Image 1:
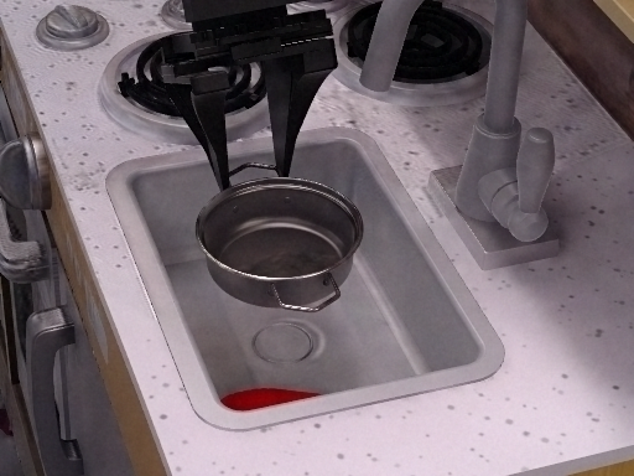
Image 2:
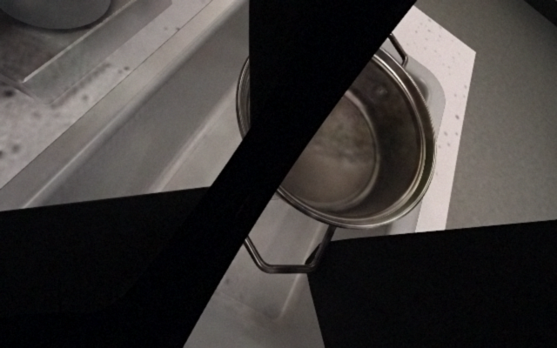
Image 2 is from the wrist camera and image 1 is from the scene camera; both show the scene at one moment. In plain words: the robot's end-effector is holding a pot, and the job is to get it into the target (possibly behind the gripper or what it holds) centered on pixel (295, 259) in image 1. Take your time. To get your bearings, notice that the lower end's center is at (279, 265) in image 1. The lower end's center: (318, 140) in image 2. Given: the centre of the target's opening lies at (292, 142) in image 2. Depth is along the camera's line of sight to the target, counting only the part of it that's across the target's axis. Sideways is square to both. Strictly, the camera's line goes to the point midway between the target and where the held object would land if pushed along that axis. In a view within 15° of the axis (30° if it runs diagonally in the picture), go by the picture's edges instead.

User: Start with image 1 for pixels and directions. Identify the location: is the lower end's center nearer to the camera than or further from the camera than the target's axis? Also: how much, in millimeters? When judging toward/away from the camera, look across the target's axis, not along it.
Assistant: 12 mm nearer
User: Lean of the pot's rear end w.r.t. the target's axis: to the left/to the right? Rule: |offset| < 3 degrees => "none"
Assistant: none
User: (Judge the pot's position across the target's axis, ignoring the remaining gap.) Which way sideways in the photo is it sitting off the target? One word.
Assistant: left
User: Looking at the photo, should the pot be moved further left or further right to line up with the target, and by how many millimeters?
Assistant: Further right, 9 mm
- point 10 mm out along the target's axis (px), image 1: (295, 246)
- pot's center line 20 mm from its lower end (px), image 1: (279, 239)
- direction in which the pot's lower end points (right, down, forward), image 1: [-0.01, 0.79, 0.62]
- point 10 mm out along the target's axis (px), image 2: (298, 134)
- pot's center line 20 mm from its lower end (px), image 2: (337, 124)
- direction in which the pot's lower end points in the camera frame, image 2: [-0.27, 0.24, 0.93]
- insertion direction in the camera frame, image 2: [-0.26, 0.25, 0.93]
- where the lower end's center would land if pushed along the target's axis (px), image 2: (315, 143)
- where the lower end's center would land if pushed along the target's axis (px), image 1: (279, 271)
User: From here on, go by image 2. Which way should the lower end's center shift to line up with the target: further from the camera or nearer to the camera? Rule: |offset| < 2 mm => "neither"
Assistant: nearer
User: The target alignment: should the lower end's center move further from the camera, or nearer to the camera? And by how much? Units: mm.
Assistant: 11 mm nearer
